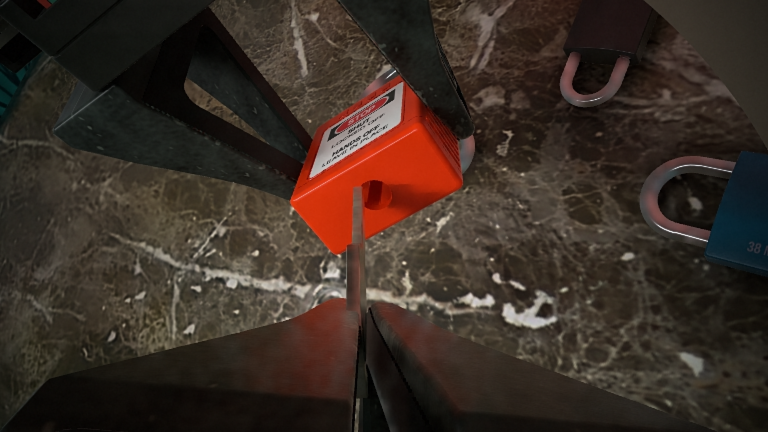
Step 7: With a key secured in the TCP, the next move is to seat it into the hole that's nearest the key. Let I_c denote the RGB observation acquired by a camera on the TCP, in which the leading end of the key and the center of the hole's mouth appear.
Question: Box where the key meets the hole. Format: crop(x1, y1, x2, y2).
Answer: crop(270, 130, 410, 270)
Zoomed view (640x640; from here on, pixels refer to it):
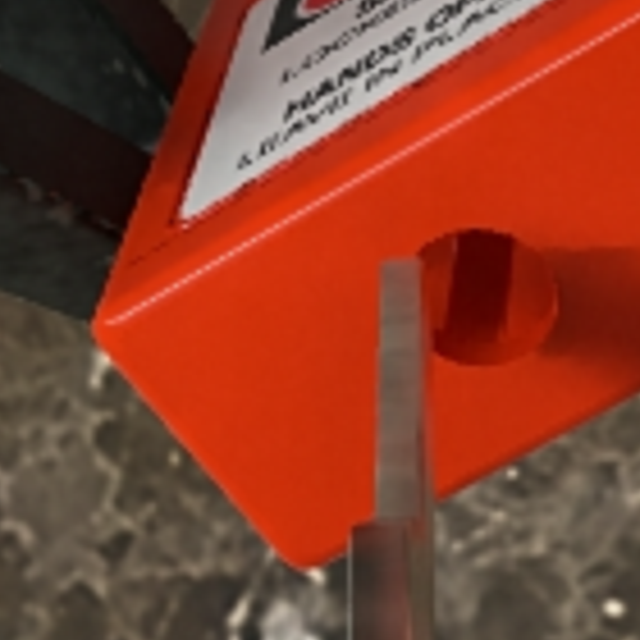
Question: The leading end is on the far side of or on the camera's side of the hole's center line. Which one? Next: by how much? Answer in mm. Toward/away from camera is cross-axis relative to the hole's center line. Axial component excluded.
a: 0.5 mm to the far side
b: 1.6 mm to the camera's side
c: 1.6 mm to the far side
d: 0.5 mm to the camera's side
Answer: b
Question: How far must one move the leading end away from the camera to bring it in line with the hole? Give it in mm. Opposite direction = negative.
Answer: 1.6
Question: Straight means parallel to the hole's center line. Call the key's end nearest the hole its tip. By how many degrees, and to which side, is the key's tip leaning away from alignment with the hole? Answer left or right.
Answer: 5 degrees, left
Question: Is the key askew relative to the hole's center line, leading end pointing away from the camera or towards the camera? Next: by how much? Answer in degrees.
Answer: 1° away
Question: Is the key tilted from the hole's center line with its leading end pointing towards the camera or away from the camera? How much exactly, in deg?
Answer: 1° away
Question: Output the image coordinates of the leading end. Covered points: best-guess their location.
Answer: (407, 293)
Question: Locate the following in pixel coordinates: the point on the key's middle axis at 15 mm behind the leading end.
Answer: (406, 449)
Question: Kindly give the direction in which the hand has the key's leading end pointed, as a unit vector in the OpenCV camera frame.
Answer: [-0.03, -0.52, 0.86]
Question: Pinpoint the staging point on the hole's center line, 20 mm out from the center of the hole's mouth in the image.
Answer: (451, 509)
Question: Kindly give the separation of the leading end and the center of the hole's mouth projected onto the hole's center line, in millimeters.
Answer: 3.5
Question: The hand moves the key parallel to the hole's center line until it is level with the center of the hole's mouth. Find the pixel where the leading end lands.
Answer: (413, 261)
